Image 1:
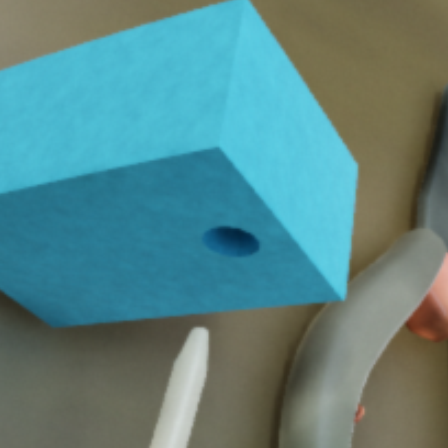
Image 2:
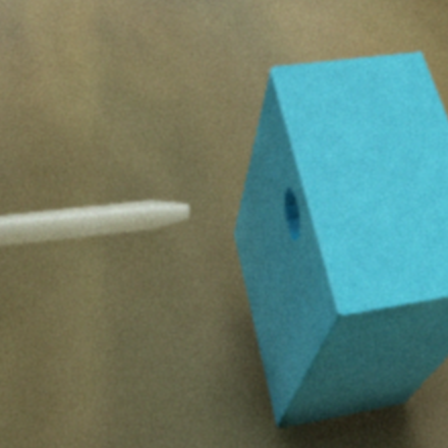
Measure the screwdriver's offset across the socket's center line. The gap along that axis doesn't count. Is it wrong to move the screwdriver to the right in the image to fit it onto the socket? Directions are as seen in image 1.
No
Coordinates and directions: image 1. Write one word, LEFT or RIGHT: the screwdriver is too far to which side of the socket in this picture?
LEFT
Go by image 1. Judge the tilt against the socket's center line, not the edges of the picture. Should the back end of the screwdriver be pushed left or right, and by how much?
Right, 4.8°
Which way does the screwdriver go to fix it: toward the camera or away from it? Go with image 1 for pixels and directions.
Away from the camera, 3 mm.
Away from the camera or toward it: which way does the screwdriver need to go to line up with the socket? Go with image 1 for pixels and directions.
away
